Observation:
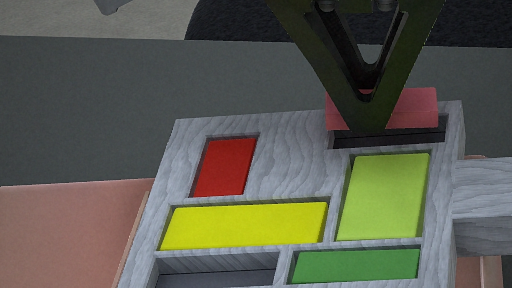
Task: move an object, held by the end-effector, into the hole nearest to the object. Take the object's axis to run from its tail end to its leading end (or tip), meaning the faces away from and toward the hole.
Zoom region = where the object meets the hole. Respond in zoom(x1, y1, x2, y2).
zoom(270, 0, 500, 230)
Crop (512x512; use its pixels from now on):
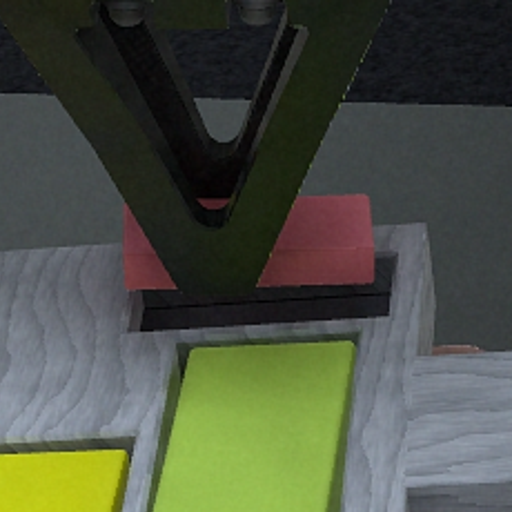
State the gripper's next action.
Tilt the object's tail end 6° left, pivoting on its leading end. Twist it 6° clockwise, as seen from its tail end. Shift the object 0.1 cm right and 0.5 cm towards the camera. Then guide it straight in.
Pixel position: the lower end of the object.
(248, 260)
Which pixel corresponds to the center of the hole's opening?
(260, 291)
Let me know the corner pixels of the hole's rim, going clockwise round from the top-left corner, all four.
(136, 268), (396, 251), (390, 315), (123, 332)
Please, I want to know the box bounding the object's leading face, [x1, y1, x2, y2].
[124, 229, 374, 291]
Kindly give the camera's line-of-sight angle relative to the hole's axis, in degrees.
61
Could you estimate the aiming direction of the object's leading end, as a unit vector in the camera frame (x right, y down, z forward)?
[0.05, 0.86, 0.52]
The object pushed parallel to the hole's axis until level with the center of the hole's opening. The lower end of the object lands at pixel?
(250, 278)
